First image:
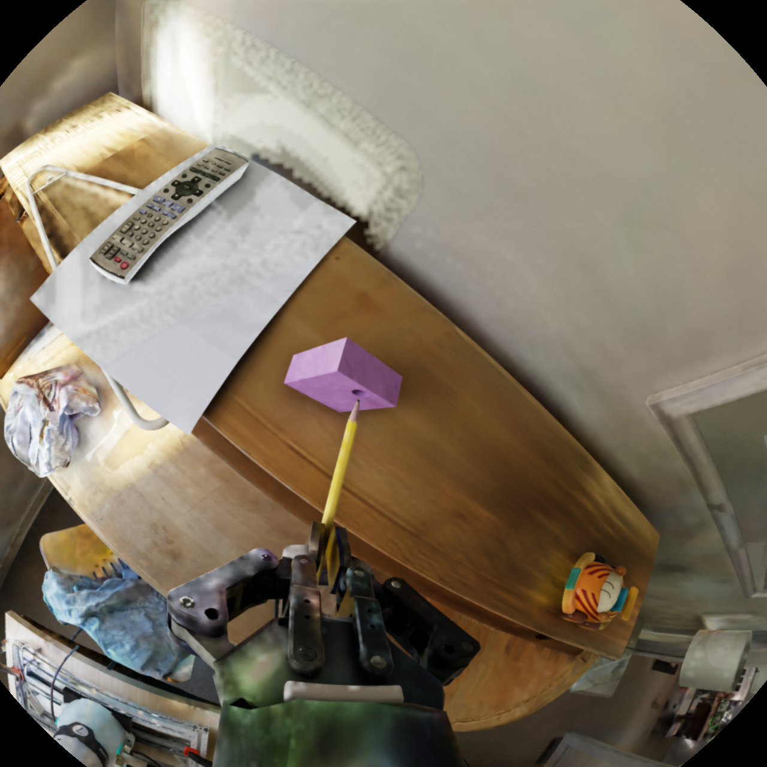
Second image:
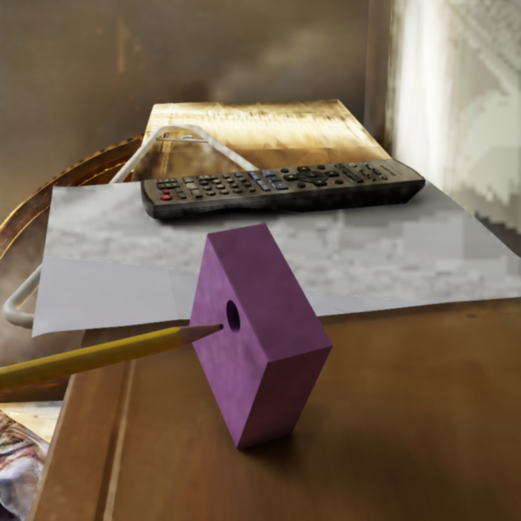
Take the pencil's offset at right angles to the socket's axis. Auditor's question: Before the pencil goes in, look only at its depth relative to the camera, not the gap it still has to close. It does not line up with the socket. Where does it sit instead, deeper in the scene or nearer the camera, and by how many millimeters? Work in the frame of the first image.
Deeper in the scene, 2.4 mm
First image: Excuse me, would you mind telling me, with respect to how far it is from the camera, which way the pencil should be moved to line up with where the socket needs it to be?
Nearer the camera
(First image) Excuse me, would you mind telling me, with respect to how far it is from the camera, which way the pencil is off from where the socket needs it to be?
Too far from the camera
